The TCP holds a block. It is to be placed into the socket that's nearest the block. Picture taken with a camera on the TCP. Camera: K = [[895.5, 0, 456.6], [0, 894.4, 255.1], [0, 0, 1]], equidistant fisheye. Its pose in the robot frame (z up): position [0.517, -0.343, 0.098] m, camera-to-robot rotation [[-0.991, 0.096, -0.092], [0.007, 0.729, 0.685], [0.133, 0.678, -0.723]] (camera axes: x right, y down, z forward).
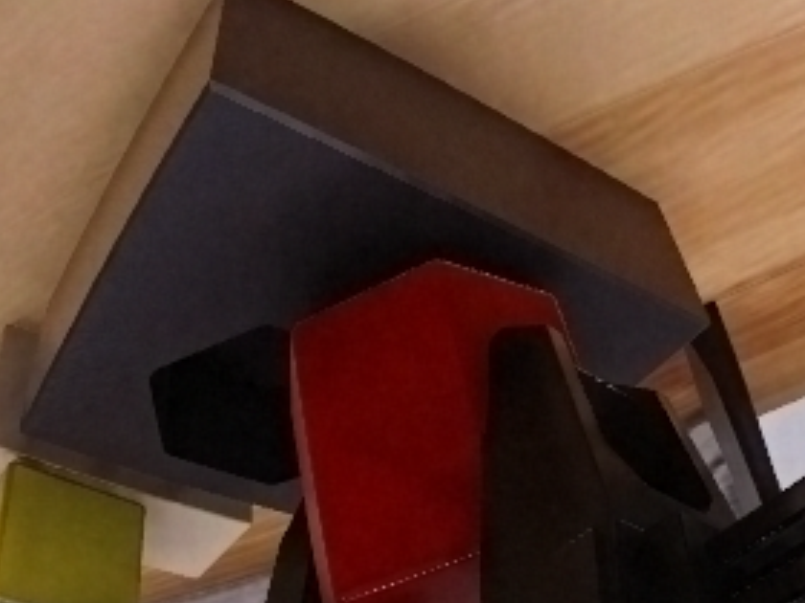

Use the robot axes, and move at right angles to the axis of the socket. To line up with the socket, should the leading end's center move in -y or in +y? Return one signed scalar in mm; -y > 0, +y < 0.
-20.2
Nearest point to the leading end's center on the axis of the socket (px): [270, 447]
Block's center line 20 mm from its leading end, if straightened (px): [434, 466]
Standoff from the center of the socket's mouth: 6.9 mm
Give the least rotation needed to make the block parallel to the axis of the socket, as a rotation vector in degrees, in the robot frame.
[6, 6, 0]
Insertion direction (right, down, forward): [-0.13, -0.68, 0.72]
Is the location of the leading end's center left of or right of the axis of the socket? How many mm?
23.8 mm right
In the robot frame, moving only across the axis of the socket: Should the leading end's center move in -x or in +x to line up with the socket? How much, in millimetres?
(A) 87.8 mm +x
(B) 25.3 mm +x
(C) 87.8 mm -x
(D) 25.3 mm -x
B
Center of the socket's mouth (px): [270, 414]
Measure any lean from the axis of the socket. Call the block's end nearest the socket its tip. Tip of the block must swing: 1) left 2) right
2
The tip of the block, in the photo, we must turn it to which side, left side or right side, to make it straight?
right
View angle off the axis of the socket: 53°
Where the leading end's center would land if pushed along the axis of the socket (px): [413, 318]
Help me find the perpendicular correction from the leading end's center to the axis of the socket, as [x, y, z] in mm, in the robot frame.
[25.3, 20.2, 0.0]
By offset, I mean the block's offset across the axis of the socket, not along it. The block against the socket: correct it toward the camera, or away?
away
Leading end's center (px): [418, 353]
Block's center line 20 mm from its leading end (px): [451, 471]
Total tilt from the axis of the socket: 9°
